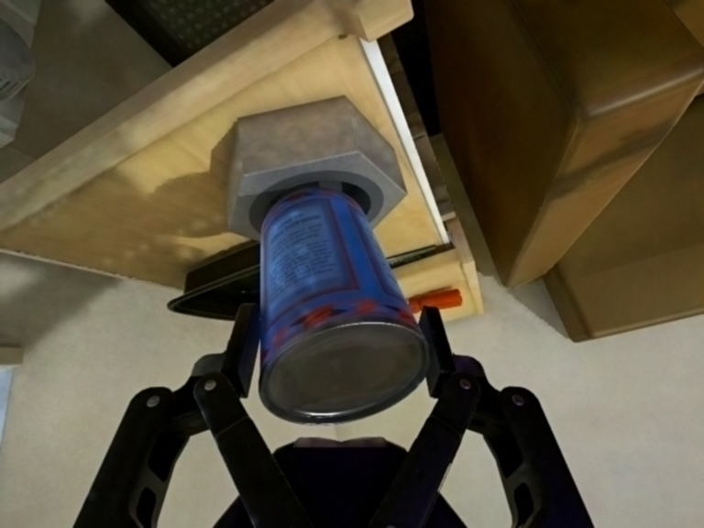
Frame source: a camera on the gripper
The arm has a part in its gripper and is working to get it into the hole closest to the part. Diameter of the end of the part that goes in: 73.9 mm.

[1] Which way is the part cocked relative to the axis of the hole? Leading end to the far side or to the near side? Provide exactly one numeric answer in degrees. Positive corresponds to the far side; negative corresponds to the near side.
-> 29
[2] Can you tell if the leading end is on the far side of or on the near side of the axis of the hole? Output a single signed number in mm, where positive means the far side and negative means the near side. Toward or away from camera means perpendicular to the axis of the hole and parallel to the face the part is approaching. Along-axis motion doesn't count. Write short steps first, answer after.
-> Leading end at (315, 236), hole at (318, 213)
Gap along the axis ≈ 21.5 mm
Pushed straight in, it lands at (311, 209)
Its miss has a component of 5.2 px to the near side
Scale that way ≈ 0.71 px/mm
Offset = 5.2 / 0.71 = 7.3 mm
=> -7.3
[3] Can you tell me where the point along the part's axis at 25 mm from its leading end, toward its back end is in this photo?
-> (320, 257)
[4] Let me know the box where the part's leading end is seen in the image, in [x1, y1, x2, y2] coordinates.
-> [261, 186, 367, 276]
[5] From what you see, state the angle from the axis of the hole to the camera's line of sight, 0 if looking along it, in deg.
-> 60
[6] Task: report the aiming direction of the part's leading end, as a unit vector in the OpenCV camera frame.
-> [-0.21, -0.62, 0.76]
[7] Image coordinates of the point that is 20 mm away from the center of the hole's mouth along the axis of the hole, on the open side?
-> (322, 237)
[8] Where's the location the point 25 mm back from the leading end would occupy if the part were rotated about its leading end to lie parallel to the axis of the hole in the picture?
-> (321, 269)
